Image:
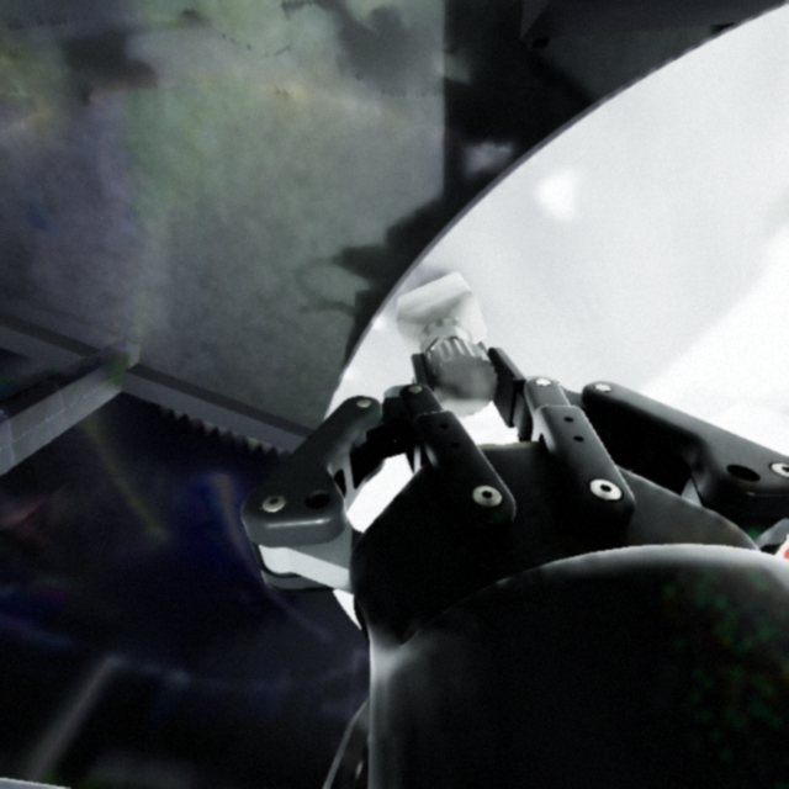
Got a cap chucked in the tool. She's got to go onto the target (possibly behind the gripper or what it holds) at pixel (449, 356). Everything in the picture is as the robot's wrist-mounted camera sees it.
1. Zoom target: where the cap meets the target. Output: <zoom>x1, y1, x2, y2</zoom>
<zoom>380, 300, 510, 430</zoom>
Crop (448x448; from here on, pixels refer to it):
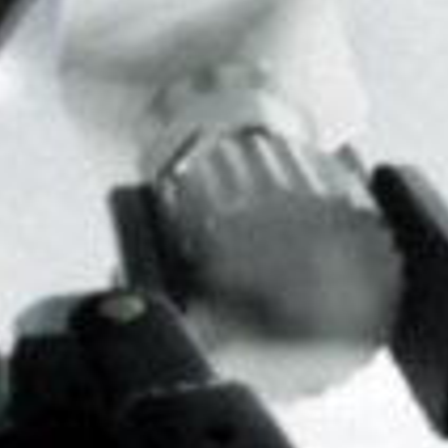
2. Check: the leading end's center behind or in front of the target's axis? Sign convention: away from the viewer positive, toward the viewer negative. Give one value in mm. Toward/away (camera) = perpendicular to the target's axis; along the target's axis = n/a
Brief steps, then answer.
Leading end at (256, 242), target at (239, 196)
Gap along the axis ≈ 26.8 mm
Pushed straight on, it lands at (235, 170)
Its miss has a component of 25.2 px toward the viewer
Scale that way ≈ 5.63 px/mm
Offset = 25.2 / 5.63 = 4.5 mm
Answer: -4.5
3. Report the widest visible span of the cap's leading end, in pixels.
237 px
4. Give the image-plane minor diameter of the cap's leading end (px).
206 px
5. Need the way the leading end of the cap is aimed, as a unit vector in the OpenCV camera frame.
[-0.04, -0.48, 0.88]
